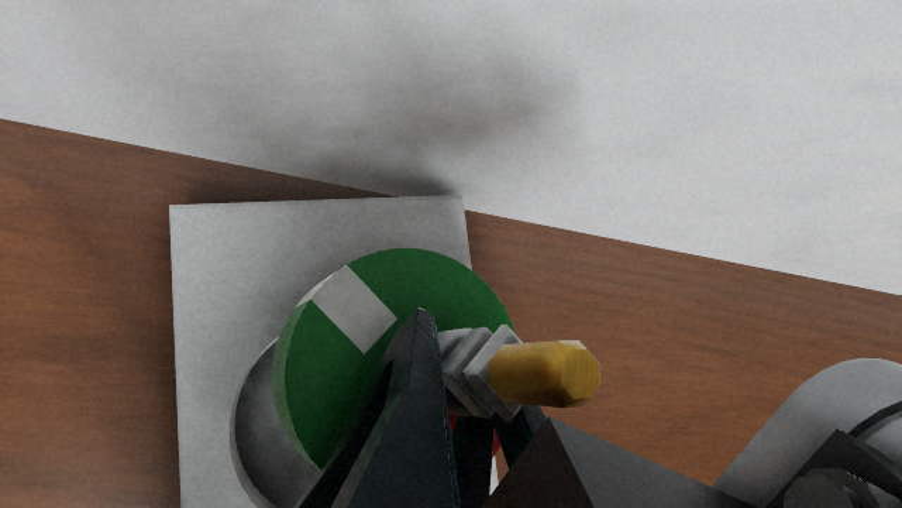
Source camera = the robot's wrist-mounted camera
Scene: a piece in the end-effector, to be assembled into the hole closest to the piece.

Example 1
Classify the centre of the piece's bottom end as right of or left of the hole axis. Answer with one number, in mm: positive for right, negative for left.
+10.5

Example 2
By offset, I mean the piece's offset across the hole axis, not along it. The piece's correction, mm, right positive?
-10.5 mm

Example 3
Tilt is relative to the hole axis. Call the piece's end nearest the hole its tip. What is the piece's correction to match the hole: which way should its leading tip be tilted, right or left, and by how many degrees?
Right, 7.8 degrees

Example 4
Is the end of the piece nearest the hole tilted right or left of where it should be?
left

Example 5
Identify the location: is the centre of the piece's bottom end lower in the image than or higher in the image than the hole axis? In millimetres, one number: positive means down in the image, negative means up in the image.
-17.7

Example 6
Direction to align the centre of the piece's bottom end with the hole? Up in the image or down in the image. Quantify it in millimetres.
Down, 17.7 mm

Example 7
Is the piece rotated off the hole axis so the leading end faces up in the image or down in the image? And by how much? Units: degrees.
Down, 0.3°

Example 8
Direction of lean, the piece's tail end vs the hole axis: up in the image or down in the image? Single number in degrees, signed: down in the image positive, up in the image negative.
-0.3

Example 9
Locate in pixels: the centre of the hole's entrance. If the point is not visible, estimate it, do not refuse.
(345, 422)

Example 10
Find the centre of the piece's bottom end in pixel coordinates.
(384, 370)

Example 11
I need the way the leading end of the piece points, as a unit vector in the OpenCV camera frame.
[-0.41, 0.18, 0.89]

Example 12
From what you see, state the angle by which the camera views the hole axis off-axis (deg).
8.5°

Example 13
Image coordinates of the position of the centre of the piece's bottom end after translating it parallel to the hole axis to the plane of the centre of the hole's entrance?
(377, 369)
